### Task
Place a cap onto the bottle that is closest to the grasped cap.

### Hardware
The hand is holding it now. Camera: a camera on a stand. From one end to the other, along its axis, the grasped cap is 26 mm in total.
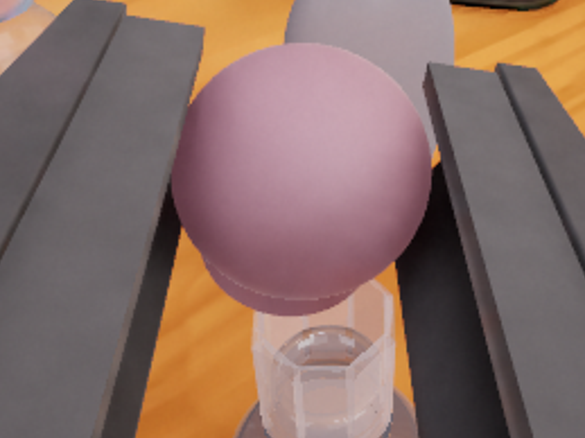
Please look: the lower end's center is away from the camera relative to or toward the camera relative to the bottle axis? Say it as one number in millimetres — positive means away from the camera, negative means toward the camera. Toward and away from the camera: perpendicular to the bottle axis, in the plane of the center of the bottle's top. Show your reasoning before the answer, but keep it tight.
Lower end at (288, 238), bottle at (324, 314)
Gap along the axis ≈ 16.3 mm
Pushed straight on, it lands at (295, 325)
Its miss has a component of 8.3 px toward the camera
Scale that way ≈ 6.61 px/mm
Offset = 8.3 / 6.61 = 1.3 mm
Final answer: -1.3
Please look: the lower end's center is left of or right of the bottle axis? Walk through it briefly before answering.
Lower end at (288, 238), bottle at (324, 314)
Gap along the axis ≈ 16.3 mm
Pushed straight on, it lands at (295, 325)
Its miss has a component of 29.6 px left
Scale that way ≈ 8.17 px/mm
Offset = 29.6 / 8.17 = 3.6 mm
Final answer: left
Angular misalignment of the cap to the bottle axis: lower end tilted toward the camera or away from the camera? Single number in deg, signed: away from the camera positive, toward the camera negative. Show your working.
Lower end at (288, 238)
20 mm back along its center line: (314, 128)
If it were straight, that would be at (278, 99)
The difference has a component of 25.5 px toward the camera
At about 6.89 px/mm, that's 25.5 / 6.89 = 3.7 mm
Its upper end leans asin(3.7 / 20) = 11° that way, so its lower end points away from the camera
Final answer: +11
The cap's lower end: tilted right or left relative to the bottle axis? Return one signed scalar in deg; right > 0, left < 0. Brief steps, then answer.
Lower end at (288, 238)
20 mm back along its center line: (314, 128)
If it were straight, that would be at (278, 99)
The difference has a component of 34.6 px right
At about 10.76 px/mm, that's 34.6 / 10.76 = 3.2 mm
Its upper end leans asin(3.2 / 20) = 9° that way, so its lower end points left
Final answer: -9
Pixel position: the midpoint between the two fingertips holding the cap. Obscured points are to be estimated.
(305, 141)
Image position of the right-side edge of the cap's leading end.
(374, 238)
